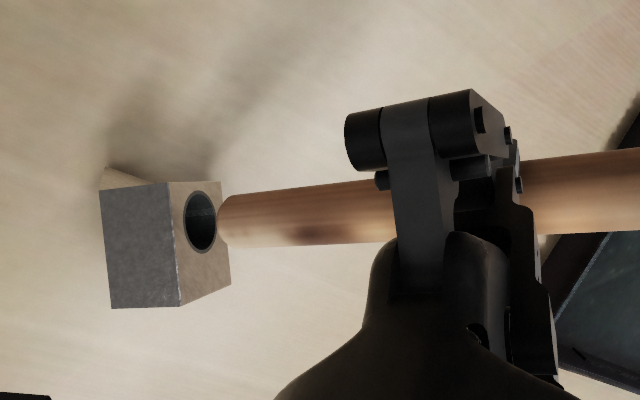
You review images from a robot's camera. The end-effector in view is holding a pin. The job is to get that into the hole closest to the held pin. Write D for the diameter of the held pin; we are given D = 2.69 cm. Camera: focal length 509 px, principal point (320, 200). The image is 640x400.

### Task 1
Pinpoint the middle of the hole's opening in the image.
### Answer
(201, 221)

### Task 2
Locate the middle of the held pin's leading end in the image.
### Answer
(231, 222)

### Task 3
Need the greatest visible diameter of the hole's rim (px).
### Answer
56

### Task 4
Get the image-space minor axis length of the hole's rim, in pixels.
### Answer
30

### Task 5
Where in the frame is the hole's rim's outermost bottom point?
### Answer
(203, 249)

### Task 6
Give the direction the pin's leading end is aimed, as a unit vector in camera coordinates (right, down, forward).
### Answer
[-0.86, 0.09, 0.51]

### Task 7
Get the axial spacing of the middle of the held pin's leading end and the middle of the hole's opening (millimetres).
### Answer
17

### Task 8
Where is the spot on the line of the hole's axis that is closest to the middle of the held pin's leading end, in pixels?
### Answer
(231, 219)

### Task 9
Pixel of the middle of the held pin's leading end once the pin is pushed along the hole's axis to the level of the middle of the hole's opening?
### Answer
(200, 225)

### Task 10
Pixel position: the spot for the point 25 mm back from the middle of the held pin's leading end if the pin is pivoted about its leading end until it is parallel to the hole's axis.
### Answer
(277, 218)

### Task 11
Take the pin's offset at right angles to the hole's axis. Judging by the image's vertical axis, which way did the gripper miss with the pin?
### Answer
Down

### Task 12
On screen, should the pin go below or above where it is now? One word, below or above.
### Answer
above

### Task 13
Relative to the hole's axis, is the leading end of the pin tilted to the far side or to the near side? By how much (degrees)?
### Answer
13° to the far side
